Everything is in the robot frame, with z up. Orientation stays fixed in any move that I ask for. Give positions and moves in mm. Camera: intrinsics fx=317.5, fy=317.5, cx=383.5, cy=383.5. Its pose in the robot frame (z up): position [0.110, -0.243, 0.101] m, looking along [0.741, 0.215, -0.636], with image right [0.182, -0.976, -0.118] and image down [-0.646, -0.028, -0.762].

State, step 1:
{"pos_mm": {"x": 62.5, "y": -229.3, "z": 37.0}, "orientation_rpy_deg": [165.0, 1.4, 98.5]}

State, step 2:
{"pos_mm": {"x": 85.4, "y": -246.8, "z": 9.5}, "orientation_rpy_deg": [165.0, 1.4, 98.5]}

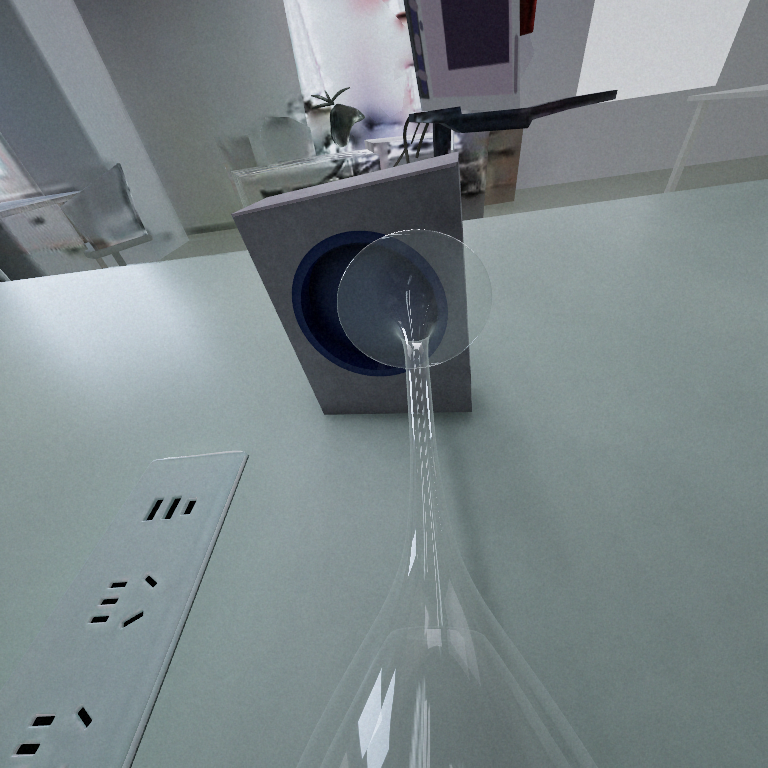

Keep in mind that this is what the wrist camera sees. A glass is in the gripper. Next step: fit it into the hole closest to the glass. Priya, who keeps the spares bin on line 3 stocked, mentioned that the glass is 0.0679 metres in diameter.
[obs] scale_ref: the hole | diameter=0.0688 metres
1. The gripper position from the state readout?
{"x": 85.4, "y": -246.8, "z": 9.5}

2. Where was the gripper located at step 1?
{"x": 62.5, "y": -229.3, "z": 37.0}

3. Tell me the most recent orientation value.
[165.0, 1.4, 98.5]

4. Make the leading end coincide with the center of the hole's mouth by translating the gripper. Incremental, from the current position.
{"x": 7.3, "y": 23.9, "z": -7.0}
